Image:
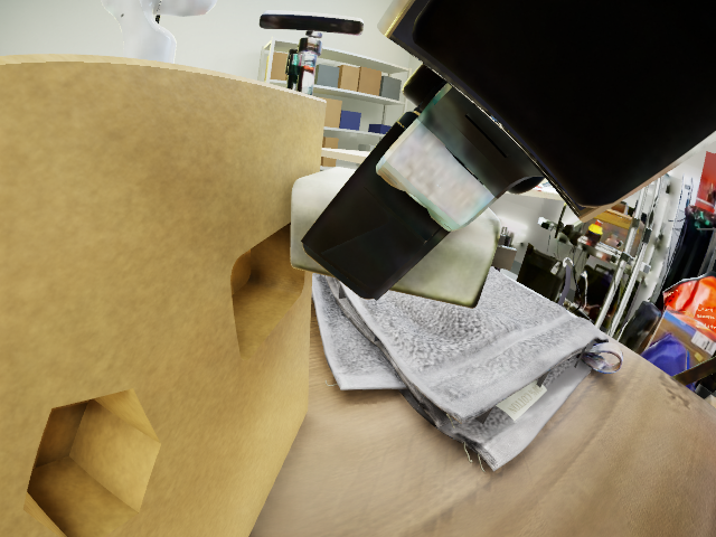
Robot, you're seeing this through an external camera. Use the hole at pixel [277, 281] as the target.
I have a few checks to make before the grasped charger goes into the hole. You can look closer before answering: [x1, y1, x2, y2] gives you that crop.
[130, 0, 540, 410]
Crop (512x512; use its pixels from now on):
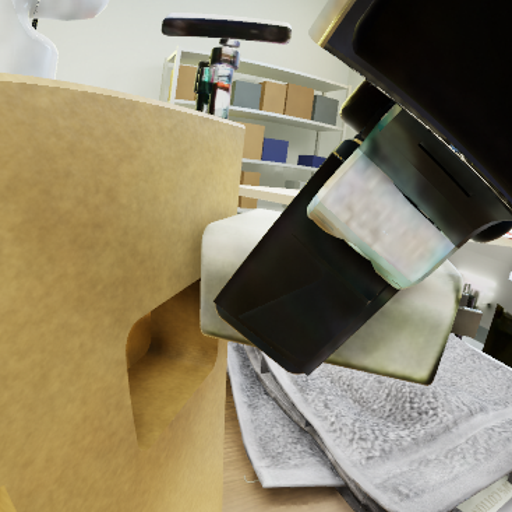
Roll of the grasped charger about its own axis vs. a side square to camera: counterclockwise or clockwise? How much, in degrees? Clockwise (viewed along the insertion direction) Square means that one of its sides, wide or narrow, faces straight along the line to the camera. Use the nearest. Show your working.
Across its leading end, its midline runs from [223, 312] to [232, 213]
Square to the camera, that would run from [218, 315] to [237, 214]
So it's rolled about 16° counterclockwise
Final answer: Counterclockwise, 16 degrees
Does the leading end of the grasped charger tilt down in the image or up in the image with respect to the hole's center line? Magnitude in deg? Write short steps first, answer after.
Leading end at [227, 264]
50 mm back along its center line: [440, 308]
If it were straight, that would be at [441, 303]
The difference has a component of 5.0 px down in the image
At about 4.44 px/mm, that's 5.0 / 4.44 = 1.1 mm
Its rear end leans asin(1.1 / 50) = 1° that way, so its leading end points up in the image
Final answer: Up, 1 degree
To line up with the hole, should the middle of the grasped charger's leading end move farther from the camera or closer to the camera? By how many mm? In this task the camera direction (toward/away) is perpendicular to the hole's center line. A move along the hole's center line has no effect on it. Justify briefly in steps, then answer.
Leading end at [227, 264], hole at [183, 351]
Gap along the axis ≈ 0.2 mm
Pushed straight in, it lands at [226, 264]
Its miss has a component of 26.5 px farther from the camera
Scale that way ≈ 1.62 px/mm
Offset = 26.5 / 1.62 = 16.4 mm
Final answer: Closer, 16.4 mm
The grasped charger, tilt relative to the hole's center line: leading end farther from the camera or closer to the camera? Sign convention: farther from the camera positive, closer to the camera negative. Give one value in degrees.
0
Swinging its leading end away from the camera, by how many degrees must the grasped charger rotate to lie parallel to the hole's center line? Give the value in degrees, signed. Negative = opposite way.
0
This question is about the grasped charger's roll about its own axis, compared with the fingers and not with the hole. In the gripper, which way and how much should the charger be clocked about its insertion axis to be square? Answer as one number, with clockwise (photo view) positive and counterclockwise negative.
-7°
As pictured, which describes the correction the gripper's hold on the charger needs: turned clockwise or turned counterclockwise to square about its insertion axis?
It needs to be turned counterclockwise.
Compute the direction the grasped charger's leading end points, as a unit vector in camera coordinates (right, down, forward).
[-0.97, -0.21, 0.14]
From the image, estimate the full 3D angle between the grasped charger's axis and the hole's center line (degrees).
1 degree
